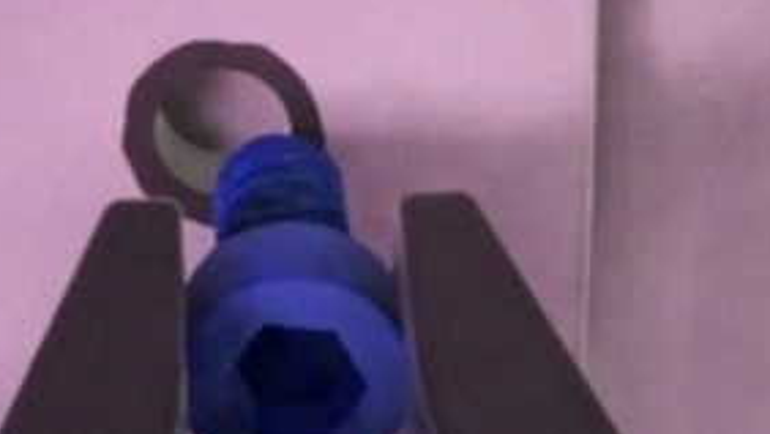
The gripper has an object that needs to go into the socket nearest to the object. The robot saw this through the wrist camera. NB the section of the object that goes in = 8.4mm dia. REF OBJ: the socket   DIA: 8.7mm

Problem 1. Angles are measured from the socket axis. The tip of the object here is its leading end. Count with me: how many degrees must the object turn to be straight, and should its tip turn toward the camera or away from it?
3 degrees, away from the camera.

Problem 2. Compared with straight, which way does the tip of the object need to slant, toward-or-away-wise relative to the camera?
Away from the camera

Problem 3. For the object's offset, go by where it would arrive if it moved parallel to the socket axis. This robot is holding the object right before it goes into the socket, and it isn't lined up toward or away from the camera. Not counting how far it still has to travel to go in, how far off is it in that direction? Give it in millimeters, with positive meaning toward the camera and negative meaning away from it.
-3.4 mm

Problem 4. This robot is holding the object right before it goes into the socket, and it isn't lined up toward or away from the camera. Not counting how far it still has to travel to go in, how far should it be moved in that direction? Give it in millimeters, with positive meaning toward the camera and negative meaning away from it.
+3.4 mm

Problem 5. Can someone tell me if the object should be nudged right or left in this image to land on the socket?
It should be nudged left.
